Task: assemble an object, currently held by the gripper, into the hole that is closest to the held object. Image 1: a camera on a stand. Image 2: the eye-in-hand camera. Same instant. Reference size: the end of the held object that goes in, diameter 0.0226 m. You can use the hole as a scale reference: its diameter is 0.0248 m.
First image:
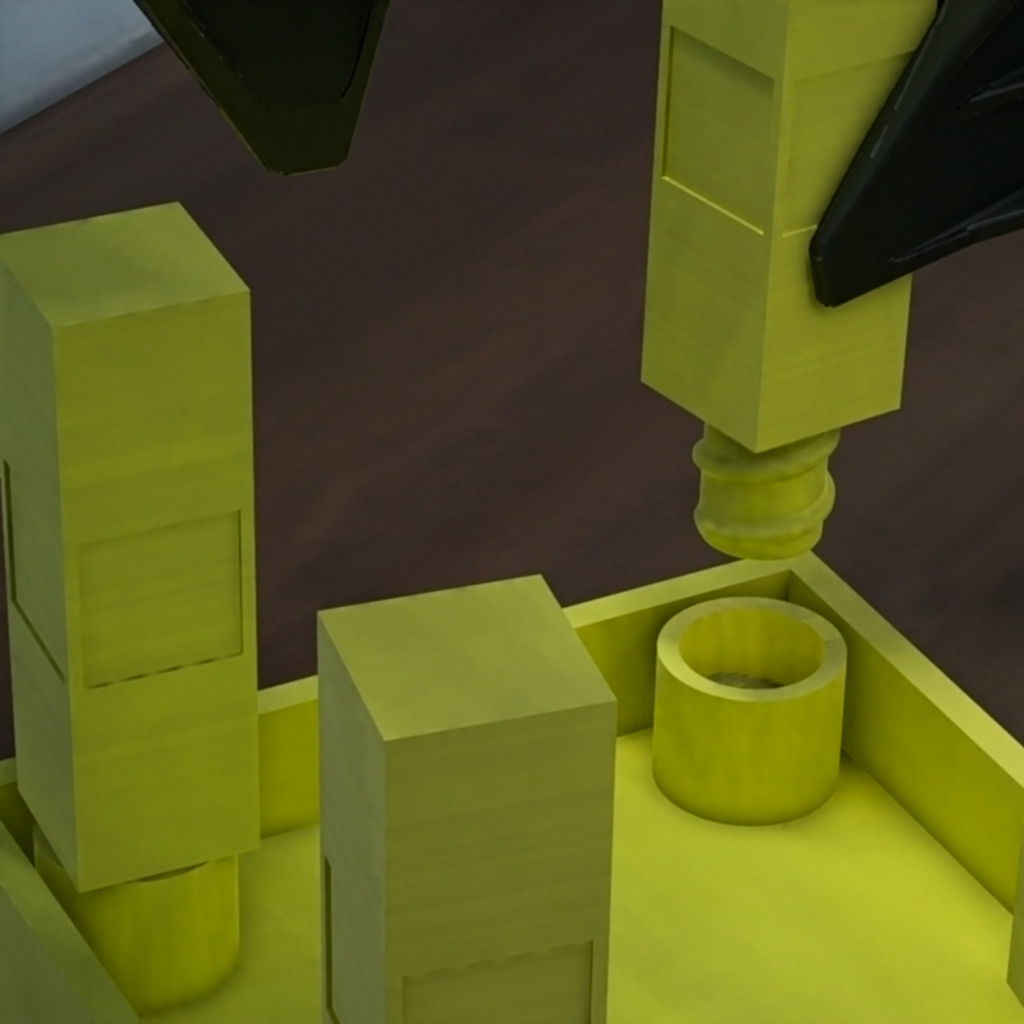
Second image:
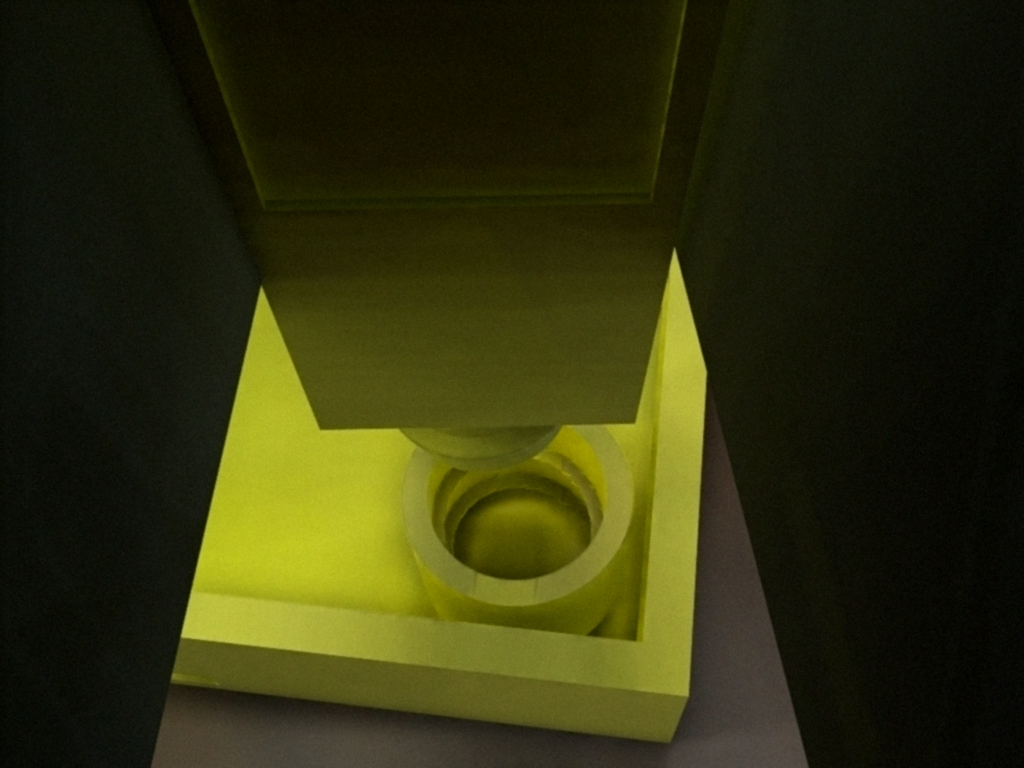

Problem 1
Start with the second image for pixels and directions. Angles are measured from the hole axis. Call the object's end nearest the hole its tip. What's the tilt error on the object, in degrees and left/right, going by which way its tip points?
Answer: 2° left

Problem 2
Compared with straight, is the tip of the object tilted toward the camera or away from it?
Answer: The tip is tilted 3° away from the camera.

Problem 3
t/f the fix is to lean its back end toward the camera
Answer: false

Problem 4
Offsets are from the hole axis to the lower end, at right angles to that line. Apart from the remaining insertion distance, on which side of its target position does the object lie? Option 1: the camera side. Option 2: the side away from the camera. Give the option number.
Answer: 2

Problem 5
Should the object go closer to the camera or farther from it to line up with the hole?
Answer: Closer

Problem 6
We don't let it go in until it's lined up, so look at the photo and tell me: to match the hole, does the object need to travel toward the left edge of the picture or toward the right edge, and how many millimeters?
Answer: Toward the right edge, 2.4 mm

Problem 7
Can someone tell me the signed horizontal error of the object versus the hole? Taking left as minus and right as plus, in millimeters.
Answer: -2.4 mm
